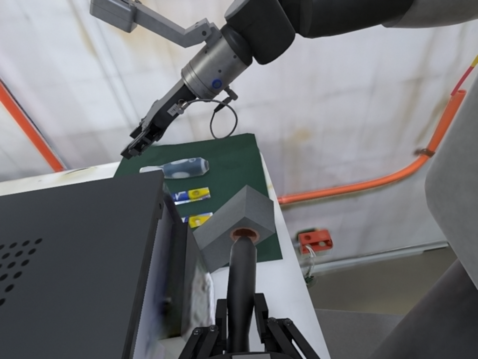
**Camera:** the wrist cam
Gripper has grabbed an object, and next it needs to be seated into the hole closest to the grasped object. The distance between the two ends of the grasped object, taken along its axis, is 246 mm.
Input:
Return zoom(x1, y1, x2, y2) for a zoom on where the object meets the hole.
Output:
zoom(160, 200, 300, 340)
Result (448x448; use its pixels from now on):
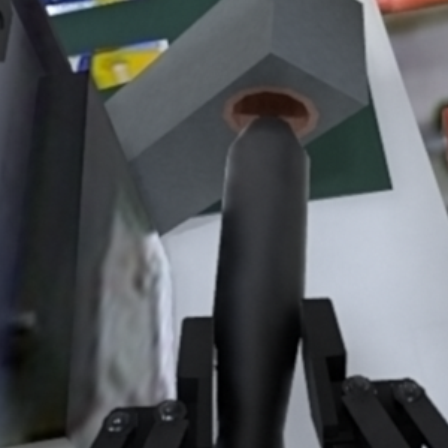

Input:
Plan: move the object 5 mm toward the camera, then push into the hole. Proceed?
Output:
No. That move goes the wrong way. Move the object 5 mm away from the camera. Then push it straight in.

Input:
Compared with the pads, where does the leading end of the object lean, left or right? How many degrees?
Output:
7° right

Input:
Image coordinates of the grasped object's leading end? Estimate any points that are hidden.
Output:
(269, 129)

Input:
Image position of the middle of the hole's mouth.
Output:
(270, 115)

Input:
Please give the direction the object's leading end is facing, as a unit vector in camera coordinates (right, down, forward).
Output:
[0.07, -0.66, 0.75]

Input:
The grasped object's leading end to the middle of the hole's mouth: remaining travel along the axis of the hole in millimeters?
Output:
9 mm

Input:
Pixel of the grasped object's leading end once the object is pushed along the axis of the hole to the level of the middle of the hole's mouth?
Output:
(271, 105)

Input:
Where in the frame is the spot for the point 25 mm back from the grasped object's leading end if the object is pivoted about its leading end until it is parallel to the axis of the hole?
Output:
(265, 208)

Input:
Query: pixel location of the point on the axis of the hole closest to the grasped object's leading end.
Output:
(269, 140)
